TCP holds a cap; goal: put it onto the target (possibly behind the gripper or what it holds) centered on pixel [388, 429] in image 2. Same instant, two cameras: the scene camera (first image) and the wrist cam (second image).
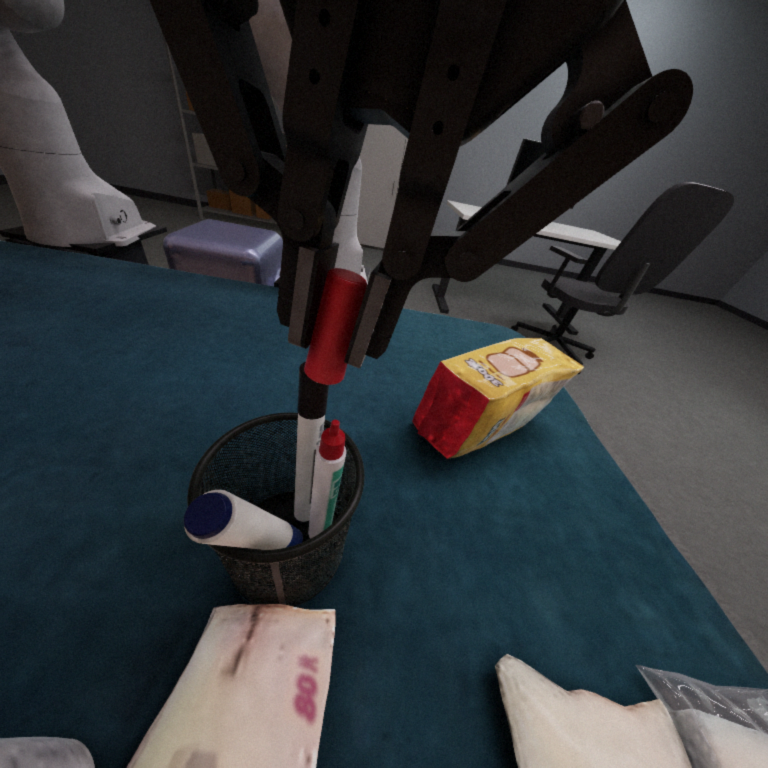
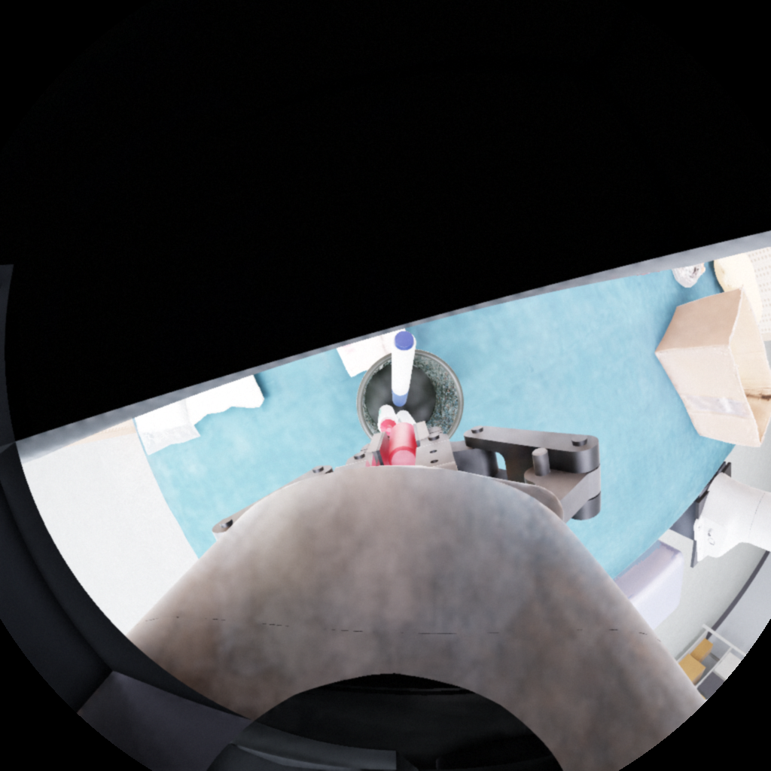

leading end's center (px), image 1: (324, 372)
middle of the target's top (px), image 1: (335, 422)
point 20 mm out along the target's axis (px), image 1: (338, 392)
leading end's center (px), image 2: (403, 435)
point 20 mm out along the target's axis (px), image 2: (390, 434)
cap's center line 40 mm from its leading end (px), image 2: (403, 458)
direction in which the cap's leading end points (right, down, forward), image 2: [0.06, -0.12, 0.99]
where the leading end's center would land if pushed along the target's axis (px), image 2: (399, 429)
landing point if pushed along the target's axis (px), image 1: (322, 415)

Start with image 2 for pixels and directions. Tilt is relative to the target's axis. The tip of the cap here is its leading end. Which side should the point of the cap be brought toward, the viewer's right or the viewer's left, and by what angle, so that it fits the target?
The viewer's left, 6°

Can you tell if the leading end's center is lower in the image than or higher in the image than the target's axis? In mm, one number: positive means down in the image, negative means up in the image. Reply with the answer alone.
-0.1

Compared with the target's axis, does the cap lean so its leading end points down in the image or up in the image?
up

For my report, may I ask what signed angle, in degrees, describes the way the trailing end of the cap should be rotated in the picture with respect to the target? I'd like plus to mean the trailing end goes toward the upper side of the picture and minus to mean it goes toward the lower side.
+7°

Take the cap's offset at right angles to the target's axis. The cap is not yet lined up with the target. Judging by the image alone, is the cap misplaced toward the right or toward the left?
Toward the right

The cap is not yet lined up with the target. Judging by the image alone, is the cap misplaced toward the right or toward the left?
Toward the right

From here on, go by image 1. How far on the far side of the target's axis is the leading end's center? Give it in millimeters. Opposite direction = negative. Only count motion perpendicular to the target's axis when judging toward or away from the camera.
3.9

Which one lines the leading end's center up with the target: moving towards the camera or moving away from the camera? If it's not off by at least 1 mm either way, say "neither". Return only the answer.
towards
